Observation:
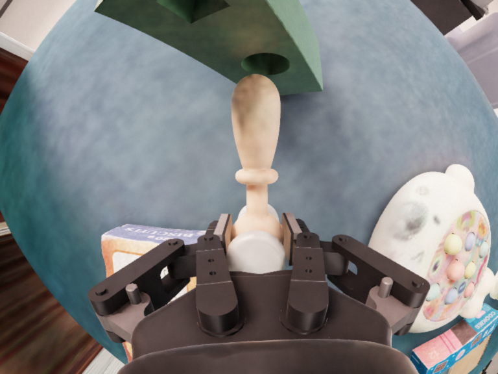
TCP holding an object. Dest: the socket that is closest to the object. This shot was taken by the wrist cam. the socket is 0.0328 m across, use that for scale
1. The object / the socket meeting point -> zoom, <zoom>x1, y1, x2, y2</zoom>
<zoom>100, 0, 380, 280</zoom>
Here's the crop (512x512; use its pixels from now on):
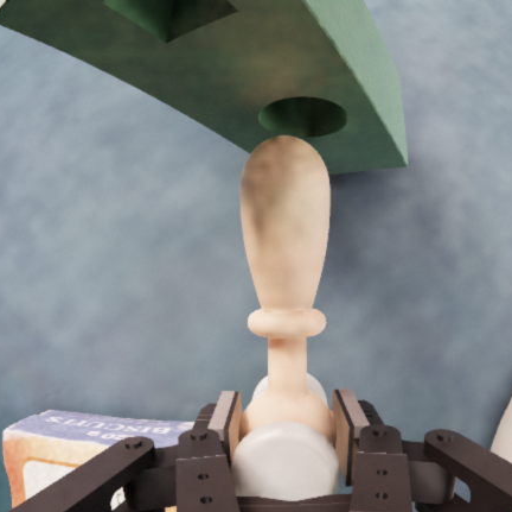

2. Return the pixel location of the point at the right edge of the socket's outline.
(347, 120)

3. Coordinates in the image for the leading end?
(283, 137)

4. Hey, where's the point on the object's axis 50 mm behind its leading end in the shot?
(286, 275)

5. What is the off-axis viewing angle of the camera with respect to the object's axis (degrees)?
72 deg

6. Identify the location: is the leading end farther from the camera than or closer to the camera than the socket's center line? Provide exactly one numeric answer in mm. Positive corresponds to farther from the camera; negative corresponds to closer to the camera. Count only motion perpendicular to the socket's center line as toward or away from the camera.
-3.1

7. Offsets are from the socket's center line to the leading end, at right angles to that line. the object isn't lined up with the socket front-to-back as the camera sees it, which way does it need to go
back, away from the camera

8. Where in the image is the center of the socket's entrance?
(303, 119)

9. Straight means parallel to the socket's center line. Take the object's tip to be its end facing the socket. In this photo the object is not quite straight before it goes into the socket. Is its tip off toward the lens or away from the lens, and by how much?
Toward the lens, 8°

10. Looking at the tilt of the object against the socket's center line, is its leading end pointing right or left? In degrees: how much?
Left, 1 deg

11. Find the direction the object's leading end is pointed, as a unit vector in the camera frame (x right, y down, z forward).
[-0.01, -0.98, -0.19]

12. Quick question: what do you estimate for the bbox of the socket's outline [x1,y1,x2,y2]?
[258, 96, 348, 137]

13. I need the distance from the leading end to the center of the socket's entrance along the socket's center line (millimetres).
9.4 mm
